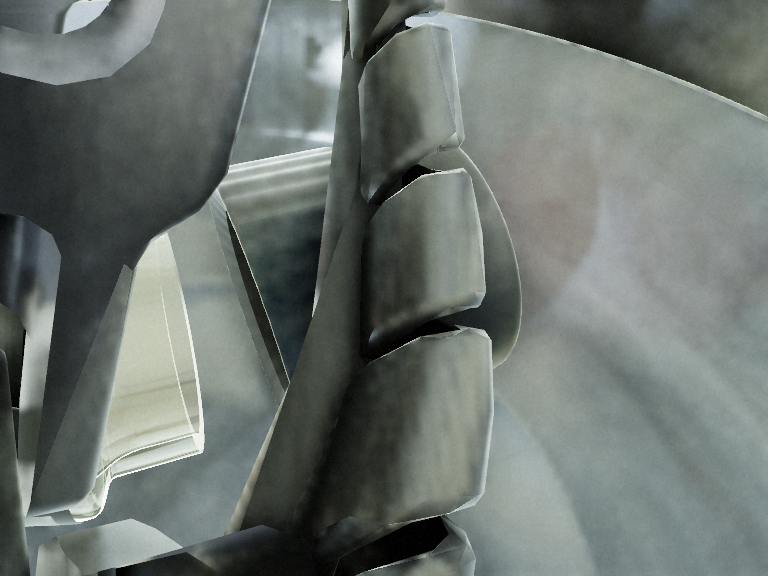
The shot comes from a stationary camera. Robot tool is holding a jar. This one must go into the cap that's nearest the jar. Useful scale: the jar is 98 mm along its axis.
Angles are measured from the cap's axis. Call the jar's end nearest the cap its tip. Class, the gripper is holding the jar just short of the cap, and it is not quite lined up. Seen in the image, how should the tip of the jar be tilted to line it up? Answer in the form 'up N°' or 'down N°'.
up 8.4°
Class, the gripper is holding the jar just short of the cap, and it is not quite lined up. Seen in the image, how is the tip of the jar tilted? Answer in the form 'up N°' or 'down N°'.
down 8.4°
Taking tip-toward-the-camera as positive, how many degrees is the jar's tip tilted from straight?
-8.3 degrees
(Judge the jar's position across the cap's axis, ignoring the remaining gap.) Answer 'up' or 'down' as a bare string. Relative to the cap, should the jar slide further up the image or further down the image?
down
